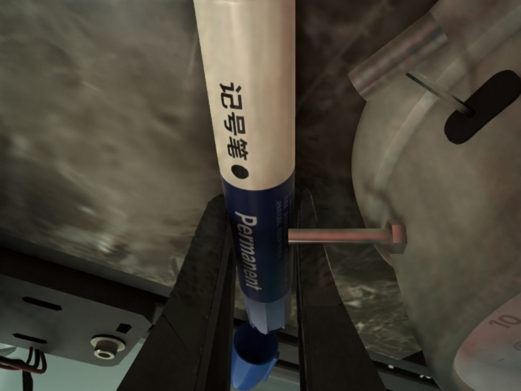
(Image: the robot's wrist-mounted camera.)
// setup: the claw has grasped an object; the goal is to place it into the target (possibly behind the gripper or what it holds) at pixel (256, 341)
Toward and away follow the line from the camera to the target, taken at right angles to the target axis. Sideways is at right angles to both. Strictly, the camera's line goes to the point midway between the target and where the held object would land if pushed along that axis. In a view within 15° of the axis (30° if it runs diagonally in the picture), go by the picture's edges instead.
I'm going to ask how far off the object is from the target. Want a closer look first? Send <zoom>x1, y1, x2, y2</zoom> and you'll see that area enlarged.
<zoom>170, 191, 370, 391</zoom>
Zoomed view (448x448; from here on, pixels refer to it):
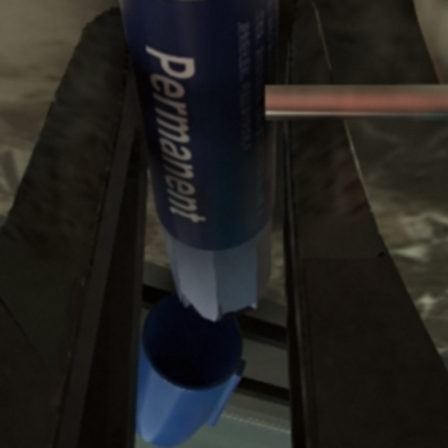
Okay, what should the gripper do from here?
Swing the object's tail end 12° right and 8° away from the camera, pivoting on its leading end. Shift the object 3.4 mm toward the camera. Then guide it straight in.
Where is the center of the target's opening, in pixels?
(193, 337)
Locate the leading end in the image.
(221, 274)
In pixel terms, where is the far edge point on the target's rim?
(210, 297)
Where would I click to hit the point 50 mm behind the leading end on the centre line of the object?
(209, 113)
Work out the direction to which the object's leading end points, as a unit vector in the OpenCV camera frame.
[0.05, 0.70, 0.72]
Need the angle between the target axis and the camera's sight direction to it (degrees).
27°
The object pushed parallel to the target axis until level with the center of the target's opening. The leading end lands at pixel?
(200, 323)
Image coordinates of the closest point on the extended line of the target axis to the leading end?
(213, 289)
